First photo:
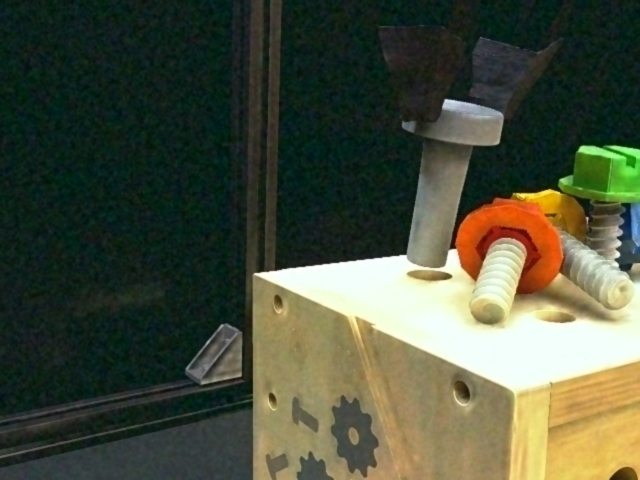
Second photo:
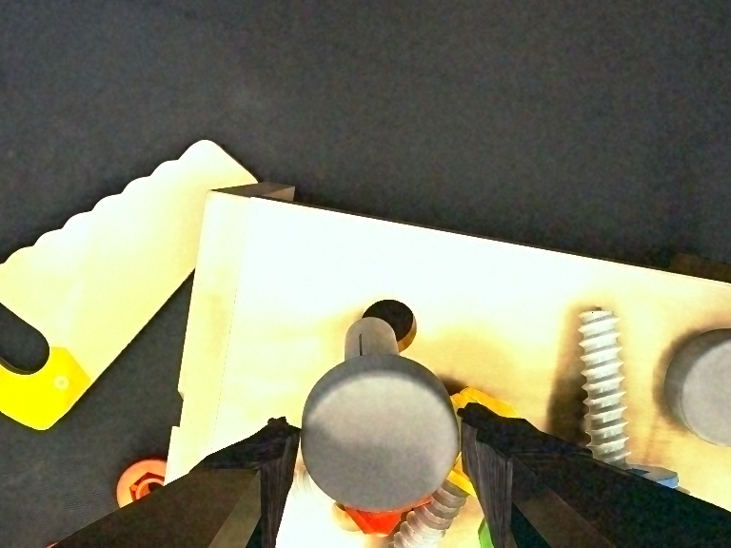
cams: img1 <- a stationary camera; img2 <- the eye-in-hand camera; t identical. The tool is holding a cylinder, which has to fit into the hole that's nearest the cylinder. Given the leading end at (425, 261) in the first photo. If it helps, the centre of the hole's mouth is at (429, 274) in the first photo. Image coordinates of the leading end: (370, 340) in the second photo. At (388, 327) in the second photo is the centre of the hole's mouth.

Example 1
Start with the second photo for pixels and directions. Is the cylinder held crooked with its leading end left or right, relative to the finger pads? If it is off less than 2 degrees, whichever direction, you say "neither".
neither
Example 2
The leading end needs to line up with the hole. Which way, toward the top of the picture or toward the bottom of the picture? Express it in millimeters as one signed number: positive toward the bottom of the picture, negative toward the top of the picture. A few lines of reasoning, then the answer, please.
Leading end at (370, 340), hole at (388, 327)
Gap along the axis ≈ 6.1 mm
Pushed straight in, it lands at (369, 334)
Its miss has a component of 7.4 px toward the bottom of the picture
Scale that way ≈ 3.43 px/mm
Offset = 7.4 / 3.43 = 2.2 mm
So: -2.2
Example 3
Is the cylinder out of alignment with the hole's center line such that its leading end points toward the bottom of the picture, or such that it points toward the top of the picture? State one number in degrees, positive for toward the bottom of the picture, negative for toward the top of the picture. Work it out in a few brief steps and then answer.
Leading end at (370, 340)
50 mm back along its center line: (379, 434)
If it were straight, that would be at (377, 402)
The difference has a component of 33.4 px toward the bottom of the picture
At about 4.61 px/mm, that's 33.4 / 4.61 = 7.2 mm
Its tail end leans asin(7.2 / 50) = 8° that way, so its leading end points toward the top of the picture
So: -8
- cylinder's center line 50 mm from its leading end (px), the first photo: (452, 120)
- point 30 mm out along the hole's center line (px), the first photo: (435, 191)
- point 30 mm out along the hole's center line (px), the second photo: (395, 356)
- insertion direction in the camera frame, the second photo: [-0.02, -0.16, 0.99]
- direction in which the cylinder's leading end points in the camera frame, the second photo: [-0.03, -0.30, 0.95]
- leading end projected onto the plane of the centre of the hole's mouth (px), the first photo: (424, 278)
